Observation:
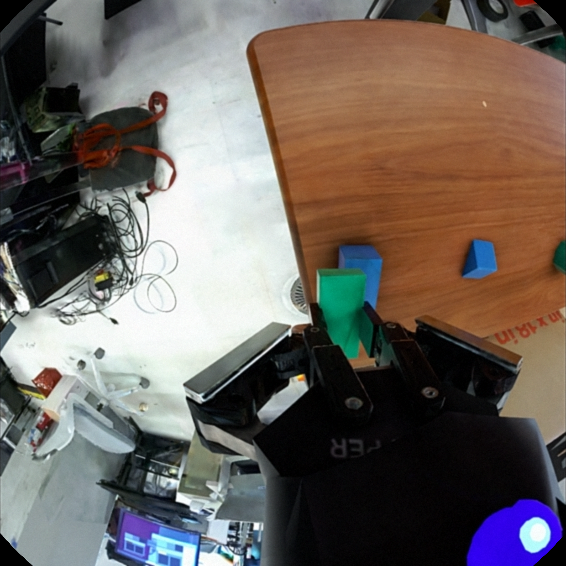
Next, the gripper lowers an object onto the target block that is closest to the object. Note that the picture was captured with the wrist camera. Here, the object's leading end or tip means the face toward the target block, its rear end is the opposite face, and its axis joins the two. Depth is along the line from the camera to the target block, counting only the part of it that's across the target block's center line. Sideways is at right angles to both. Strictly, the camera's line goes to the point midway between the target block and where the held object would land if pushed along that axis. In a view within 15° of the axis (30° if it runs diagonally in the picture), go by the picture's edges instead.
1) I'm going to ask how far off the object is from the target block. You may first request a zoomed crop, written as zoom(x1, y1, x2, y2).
zoom(250, 210, 410, 370)
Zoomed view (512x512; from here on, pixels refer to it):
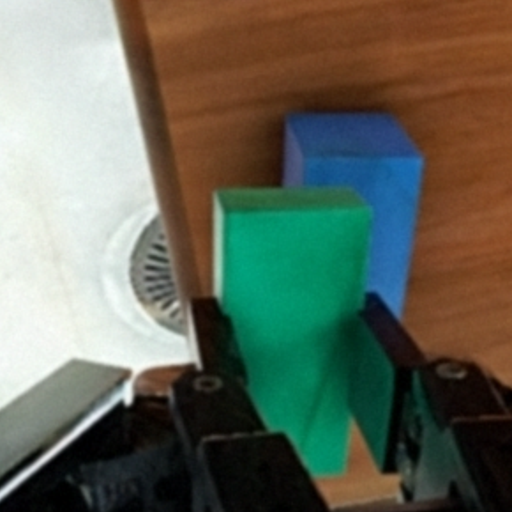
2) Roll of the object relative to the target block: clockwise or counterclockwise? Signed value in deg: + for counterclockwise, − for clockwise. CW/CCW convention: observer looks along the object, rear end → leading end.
0
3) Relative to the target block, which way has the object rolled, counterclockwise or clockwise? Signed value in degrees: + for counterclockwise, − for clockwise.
0
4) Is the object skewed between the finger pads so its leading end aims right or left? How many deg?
left, 1 degree
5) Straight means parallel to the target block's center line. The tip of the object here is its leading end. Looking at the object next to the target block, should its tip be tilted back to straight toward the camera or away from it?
Its tip should be tilted back toward the camera.
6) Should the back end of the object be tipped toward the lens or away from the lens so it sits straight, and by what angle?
Away from the lens, 7°
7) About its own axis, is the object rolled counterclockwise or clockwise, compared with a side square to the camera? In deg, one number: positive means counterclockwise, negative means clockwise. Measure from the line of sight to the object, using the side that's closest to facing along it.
-22
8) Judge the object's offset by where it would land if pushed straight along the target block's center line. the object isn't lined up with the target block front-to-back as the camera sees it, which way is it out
forward, toward the camera
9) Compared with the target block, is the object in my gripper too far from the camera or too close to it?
It's too close to the camera.
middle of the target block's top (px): (354, 268)
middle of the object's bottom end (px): (278, 323)
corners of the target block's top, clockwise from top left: (304, 157), (425, 156), (394, 361), (288, 366)
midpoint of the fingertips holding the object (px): (281, 338)
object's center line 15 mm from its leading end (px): (291, 357)
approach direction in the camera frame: [0.05, -0.48, 0.87]
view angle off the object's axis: 28 degrees
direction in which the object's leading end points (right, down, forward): [0.01, -0.34, 0.94]
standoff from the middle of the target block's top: 30 mm
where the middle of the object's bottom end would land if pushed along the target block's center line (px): (261, 251)
